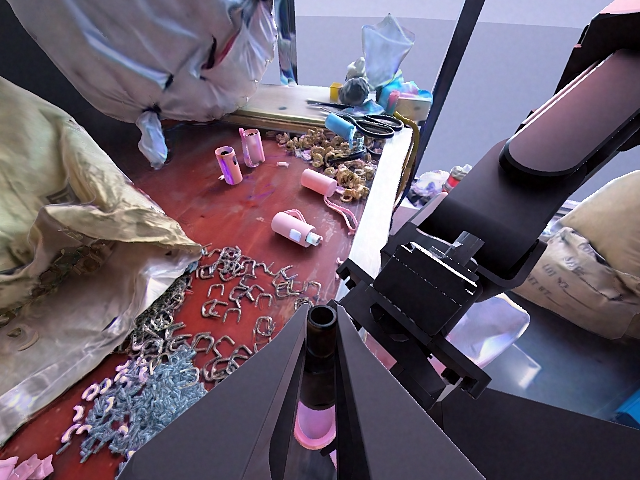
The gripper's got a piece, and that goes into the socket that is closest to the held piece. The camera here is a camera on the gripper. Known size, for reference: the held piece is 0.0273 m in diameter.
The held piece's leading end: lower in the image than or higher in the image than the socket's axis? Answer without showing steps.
Higher
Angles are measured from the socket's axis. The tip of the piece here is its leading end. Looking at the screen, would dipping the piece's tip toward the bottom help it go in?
No
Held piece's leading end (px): (318, 383)
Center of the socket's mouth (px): (315, 414)
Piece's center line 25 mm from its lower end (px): (320, 354)
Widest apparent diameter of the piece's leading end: 52 px
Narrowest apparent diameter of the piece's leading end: 49 px
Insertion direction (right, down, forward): [-0.01, 0.64, 0.77]
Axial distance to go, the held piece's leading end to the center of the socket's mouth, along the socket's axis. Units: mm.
Hard to tell when looking along the axis: probably 13 to 31 mm. A side view would settle it.
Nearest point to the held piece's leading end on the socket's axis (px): (314, 413)
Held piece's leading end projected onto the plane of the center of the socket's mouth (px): (318, 388)
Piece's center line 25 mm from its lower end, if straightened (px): (319, 376)
